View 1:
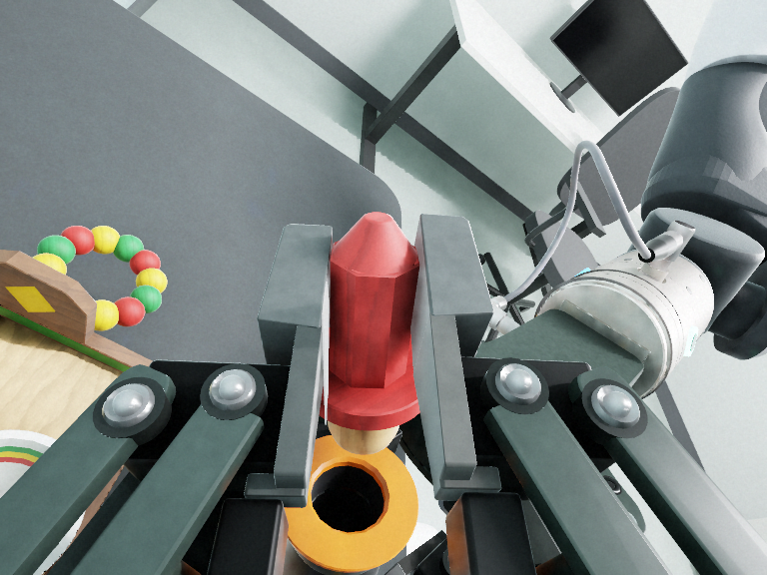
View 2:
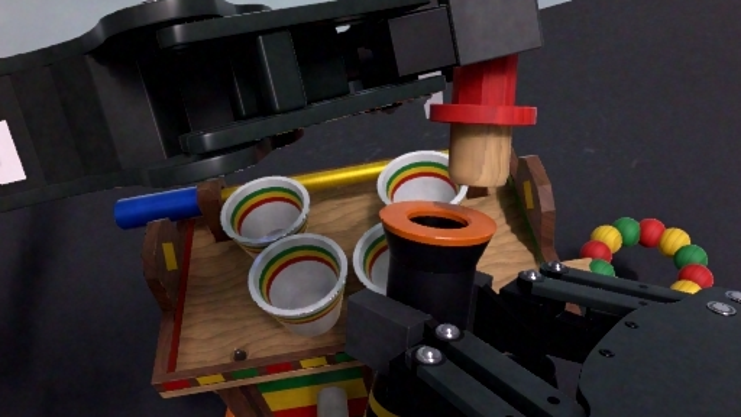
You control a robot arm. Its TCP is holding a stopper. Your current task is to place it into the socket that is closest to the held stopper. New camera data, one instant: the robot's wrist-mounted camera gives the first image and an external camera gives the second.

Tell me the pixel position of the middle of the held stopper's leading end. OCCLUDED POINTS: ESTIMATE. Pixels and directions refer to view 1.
(363, 428)

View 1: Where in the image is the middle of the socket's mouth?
(349, 492)

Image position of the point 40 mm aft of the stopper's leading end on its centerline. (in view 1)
(375, 250)

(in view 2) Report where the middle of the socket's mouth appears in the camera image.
(437, 217)

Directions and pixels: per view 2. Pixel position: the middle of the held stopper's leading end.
(477, 183)

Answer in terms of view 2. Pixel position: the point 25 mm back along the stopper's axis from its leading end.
(484, 73)

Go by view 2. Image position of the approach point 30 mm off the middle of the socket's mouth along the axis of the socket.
(453, 89)

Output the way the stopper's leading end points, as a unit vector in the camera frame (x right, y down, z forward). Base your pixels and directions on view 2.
[-0.04, 0.98, 0.17]

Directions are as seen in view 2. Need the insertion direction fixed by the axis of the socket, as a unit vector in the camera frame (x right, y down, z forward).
[-0.08, 0.95, 0.30]

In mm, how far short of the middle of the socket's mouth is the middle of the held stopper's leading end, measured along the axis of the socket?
8.9 mm

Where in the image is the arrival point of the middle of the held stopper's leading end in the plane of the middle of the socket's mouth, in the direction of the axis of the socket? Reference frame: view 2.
(472, 219)

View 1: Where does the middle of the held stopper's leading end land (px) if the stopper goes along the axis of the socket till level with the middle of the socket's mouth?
(355, 456)

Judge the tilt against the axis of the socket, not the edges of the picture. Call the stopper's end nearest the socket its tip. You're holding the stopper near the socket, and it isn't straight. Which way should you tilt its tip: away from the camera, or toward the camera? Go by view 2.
away

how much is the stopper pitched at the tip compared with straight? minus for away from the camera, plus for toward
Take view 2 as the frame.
+7°

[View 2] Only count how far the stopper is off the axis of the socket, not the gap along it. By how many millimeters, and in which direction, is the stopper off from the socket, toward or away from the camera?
1.7 mm away from the camera

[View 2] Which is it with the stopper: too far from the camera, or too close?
Too far from the camera, 1.7 mm.

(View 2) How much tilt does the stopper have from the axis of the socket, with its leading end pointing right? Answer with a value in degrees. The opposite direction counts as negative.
4

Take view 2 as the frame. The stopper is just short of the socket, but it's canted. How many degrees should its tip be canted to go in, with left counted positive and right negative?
+4°

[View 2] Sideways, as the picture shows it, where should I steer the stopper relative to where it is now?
Further left

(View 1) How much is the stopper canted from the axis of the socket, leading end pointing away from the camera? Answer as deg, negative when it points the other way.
3

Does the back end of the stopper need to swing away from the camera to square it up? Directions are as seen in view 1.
Yes

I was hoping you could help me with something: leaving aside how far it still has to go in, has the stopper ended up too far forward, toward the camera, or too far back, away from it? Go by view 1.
back
